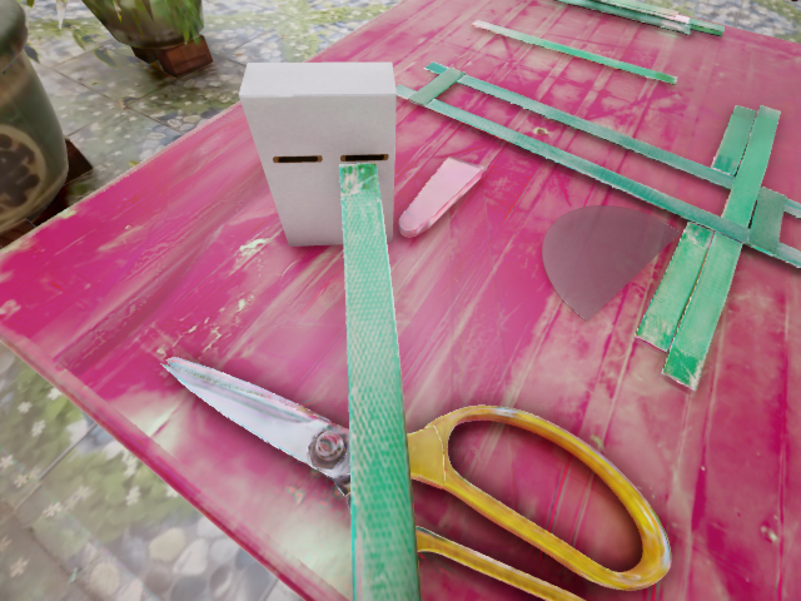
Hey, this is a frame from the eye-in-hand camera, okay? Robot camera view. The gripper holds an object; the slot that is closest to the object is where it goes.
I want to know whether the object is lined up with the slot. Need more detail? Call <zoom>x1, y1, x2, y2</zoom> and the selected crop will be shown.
<zoom>250, 80, 450, 280</zoom>
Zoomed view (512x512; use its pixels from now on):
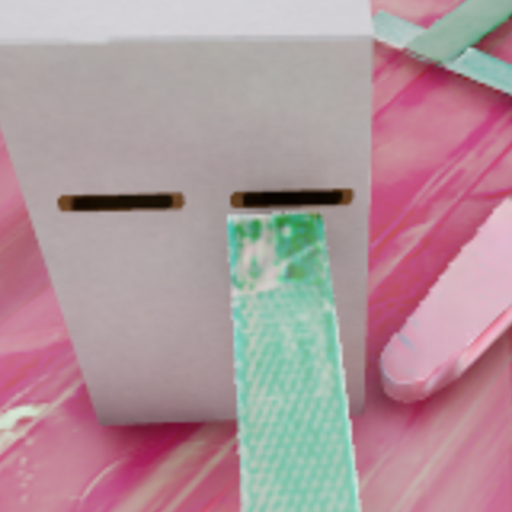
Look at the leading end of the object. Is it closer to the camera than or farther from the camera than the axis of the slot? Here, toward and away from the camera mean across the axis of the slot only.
closer
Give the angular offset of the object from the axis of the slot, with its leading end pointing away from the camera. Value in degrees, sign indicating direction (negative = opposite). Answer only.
-2.8
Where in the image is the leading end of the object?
(274, 215)
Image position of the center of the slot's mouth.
(292, 198)
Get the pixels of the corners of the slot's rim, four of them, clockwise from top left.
(240, 192), (342, 190), (342, 204), (242, 206)
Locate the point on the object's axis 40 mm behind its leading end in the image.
(285, 408)
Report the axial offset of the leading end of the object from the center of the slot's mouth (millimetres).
12 mm
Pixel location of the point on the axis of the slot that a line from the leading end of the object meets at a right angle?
(294, 245)
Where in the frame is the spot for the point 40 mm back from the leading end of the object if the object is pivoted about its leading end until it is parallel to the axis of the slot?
(281, 399)
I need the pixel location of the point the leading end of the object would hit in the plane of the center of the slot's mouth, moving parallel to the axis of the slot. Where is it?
(273, 168)
